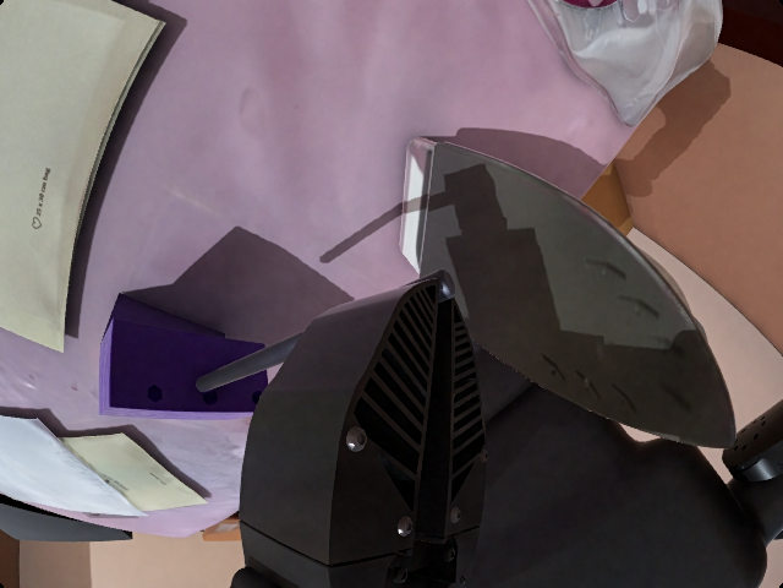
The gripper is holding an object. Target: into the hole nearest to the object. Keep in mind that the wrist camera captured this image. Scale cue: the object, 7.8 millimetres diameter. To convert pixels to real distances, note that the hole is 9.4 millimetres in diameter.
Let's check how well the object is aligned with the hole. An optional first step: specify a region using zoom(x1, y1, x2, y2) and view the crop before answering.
zoom(150, 320, 280, 450)
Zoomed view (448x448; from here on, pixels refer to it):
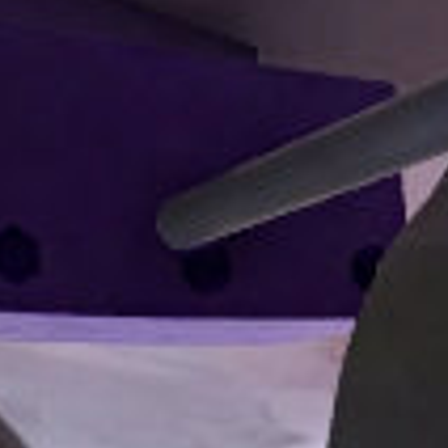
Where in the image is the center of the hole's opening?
[206, 266]
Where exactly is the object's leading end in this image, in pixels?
[177, 223]
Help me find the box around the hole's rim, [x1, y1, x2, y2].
[180, 237, 232, 295]
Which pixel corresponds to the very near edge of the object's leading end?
[155, 231]
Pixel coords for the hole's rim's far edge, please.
[230, 257]
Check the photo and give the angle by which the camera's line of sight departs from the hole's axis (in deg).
25.7°
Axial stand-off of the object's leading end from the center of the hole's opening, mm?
8.9 mm
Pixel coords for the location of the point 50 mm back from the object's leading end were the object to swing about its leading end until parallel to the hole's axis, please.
[336, 157]
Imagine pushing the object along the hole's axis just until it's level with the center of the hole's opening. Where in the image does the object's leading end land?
[156, 232]
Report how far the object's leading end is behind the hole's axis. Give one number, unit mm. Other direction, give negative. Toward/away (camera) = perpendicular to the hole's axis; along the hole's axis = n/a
-6.5
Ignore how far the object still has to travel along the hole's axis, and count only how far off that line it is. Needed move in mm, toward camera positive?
-6.5 mm
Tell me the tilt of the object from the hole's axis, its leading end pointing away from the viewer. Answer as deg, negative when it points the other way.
-0.9
